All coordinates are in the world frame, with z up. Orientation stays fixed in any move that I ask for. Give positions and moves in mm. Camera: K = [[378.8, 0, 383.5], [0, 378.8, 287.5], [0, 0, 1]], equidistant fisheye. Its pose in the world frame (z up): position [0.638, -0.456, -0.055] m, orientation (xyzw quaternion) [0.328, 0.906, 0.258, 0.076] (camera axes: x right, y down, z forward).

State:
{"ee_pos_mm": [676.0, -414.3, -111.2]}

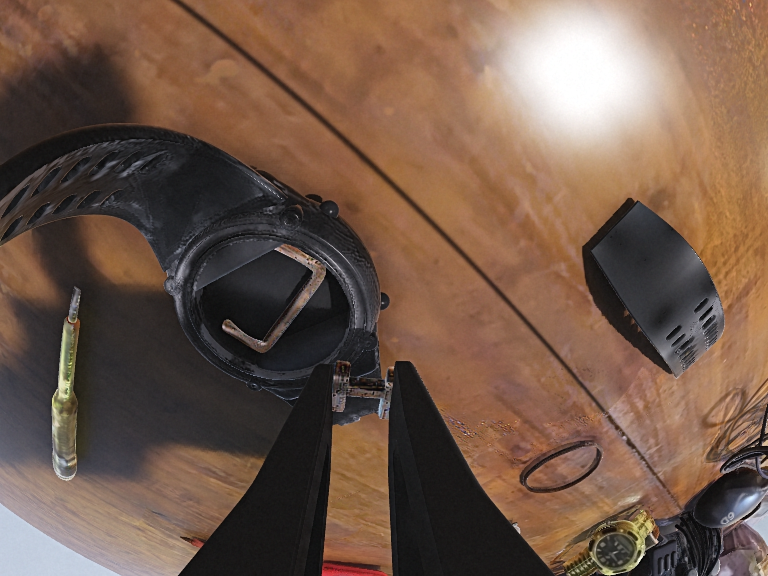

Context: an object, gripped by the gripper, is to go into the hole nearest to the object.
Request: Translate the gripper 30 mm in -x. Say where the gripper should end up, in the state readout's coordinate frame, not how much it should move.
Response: [646.0, -414.3, -111.2]

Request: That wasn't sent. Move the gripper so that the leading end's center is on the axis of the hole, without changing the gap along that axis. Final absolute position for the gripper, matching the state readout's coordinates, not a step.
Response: [683.6, -437.6, -111.2]
